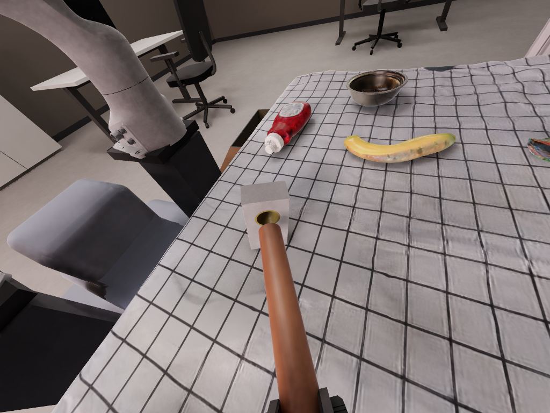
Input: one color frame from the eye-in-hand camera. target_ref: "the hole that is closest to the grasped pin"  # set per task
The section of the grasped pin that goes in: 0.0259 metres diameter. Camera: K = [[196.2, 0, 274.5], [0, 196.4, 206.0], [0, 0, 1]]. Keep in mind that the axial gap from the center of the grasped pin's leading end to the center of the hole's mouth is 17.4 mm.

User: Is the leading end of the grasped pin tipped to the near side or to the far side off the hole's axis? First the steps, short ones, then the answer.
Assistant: If it were straight, the grasped pin would be seen about 56° from end-on
It's seen about 49° from end-on
Its back end leans 56 - 49 = 7° to the near side, so its leading end points to the far side
So: far side
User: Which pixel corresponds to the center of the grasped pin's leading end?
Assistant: x=269, y=230
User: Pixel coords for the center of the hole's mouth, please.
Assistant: x=267, y=218
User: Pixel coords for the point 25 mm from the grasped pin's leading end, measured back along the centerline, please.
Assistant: x=272, y=247
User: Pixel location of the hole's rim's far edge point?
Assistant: x=268, y=224
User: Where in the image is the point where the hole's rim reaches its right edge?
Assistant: x=278, y=216
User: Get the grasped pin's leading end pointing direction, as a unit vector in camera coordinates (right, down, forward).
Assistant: [-0.16, -0.65, 0.74]
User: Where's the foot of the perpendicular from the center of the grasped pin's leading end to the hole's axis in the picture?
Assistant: x=269, y=230
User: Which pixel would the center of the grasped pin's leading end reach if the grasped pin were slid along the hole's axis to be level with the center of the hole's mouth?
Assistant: x=267, y=218
